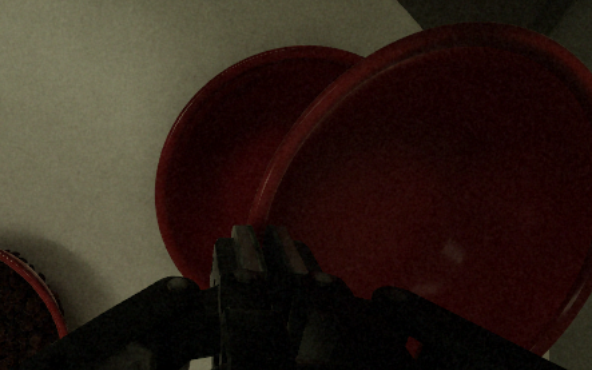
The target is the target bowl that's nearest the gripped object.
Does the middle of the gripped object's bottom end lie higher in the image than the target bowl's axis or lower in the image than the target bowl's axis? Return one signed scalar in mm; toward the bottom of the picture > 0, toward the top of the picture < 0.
2

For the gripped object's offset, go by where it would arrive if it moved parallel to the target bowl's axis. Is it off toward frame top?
No

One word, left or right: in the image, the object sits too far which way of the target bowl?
right

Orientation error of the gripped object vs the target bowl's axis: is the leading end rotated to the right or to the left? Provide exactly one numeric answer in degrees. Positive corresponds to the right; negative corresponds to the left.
-14

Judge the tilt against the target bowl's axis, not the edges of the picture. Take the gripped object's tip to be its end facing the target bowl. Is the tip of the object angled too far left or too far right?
Too far left
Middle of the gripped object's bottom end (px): [364, 217]
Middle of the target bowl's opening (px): [295, 199]
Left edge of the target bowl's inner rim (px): [161, 197]
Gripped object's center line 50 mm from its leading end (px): [430, 246]
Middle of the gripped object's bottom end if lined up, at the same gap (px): [305, 212]
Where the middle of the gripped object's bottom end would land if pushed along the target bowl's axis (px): [346, 203]
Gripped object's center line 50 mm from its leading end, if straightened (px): [401, 245]
